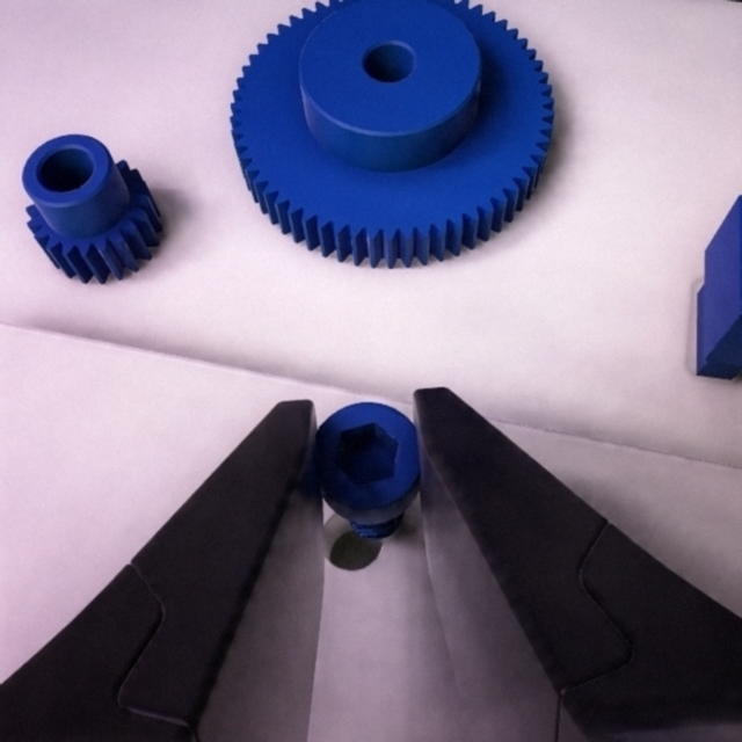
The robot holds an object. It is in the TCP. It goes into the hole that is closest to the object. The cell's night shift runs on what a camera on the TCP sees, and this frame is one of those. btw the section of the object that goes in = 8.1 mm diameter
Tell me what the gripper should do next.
Move the object 3.5 mm left and 3.1 mm down in the image. Then push it straight in.
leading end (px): [375, 511]
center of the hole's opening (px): [352, 538]
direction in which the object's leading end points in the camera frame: [0.04, 0.39, 0.92]
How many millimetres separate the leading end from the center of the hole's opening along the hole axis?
Can't tell exactly from nearly end-on: about 0 to 8 mm. A side view would settle it.
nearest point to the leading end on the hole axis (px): [350, 533]
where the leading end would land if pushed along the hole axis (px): [376, 517]
